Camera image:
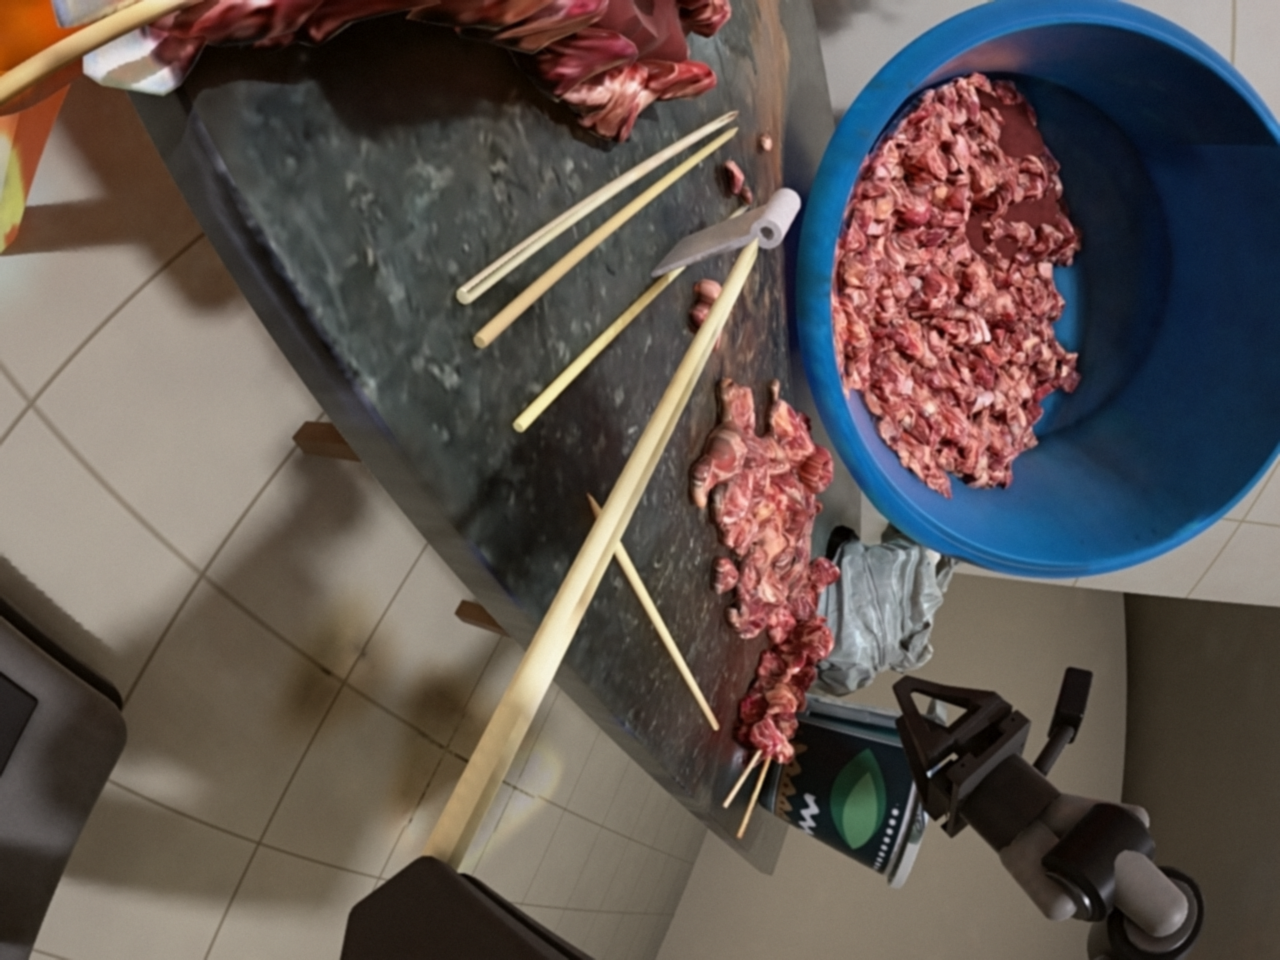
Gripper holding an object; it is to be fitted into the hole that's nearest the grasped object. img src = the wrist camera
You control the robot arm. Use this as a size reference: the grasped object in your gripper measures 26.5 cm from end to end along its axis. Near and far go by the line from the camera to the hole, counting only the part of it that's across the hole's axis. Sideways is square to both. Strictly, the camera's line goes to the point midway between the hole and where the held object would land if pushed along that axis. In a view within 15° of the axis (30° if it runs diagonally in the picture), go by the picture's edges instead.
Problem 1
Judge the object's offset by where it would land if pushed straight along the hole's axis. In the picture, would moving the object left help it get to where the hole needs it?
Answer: No

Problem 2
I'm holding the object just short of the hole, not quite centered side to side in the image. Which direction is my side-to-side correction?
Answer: Rightward.

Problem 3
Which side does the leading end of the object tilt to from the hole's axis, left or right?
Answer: Left

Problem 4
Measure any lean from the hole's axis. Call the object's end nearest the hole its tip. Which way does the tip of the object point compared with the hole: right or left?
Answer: Left

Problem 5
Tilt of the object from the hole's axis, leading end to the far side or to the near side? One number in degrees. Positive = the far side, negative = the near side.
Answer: 4

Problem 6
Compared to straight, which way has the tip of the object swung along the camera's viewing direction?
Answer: Away from the camera
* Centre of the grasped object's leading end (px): (757, 238)
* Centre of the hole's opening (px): (766, 233)
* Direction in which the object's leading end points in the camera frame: [0.33, -0.66, 0.67]
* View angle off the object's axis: 22°
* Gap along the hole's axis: 7.5 mm
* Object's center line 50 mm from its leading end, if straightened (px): (715, 304)
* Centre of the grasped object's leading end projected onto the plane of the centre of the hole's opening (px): (762, 230)
